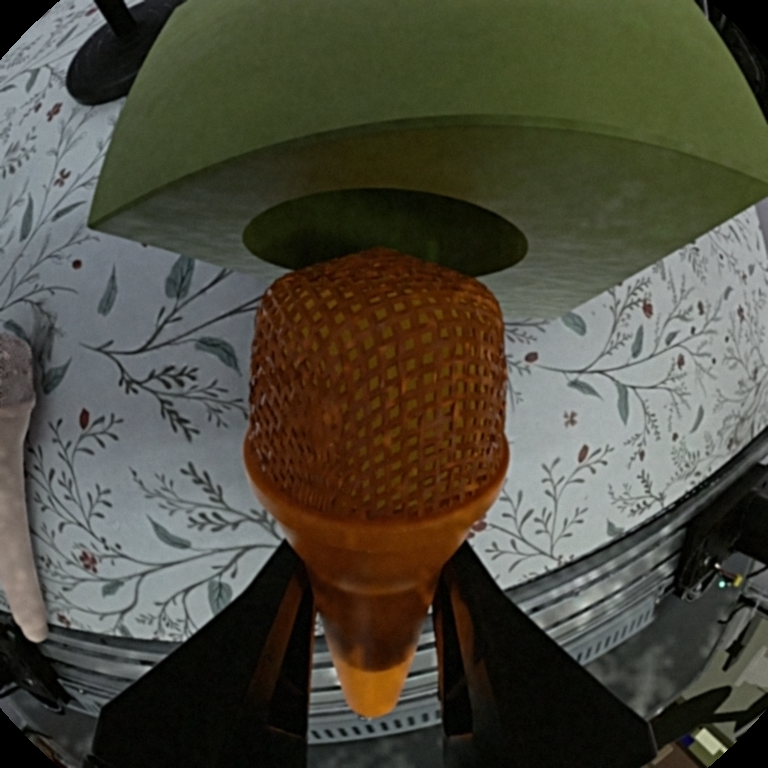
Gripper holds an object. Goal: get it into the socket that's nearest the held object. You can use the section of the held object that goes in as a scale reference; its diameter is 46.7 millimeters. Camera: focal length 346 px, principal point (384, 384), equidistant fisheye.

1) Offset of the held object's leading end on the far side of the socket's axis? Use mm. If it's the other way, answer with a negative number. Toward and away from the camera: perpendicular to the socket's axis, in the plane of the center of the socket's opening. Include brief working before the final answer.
Leading end at (381, 246), socket at (384, 252)
Gap along the axis ≈ 1.7 mm
Pushed straight in, it lands at (381, 236)
Its miss has a component of 15.8 px closer to the camera
Scale that way ≈ 1.84 px/mm
Offset = 15.8 / 1.84 = 8.6 mm
Final answer: -8.6
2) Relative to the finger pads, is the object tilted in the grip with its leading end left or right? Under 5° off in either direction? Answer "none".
none
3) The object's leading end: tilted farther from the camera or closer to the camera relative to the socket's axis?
closer
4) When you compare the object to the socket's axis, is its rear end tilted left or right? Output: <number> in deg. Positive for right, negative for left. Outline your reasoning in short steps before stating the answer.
Leading end at (381, 246)
50 mm back along its center line: (374, 496)
If it were straight, that would be at (370, 550)
The difference has a component of 2.5 px right
At about 5.2 px/mm, that's 2.5 / 5.2 = 0.5 mm
Its rear end leans asin(0.5 / 50) = 1° that way, so its leading end points left
Final answer: 1
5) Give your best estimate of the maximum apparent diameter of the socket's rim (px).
285
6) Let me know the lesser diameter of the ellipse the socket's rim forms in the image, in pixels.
93
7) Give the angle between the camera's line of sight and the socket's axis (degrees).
73
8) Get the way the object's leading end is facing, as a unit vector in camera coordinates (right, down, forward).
[0.03, -0.91, -0.42]
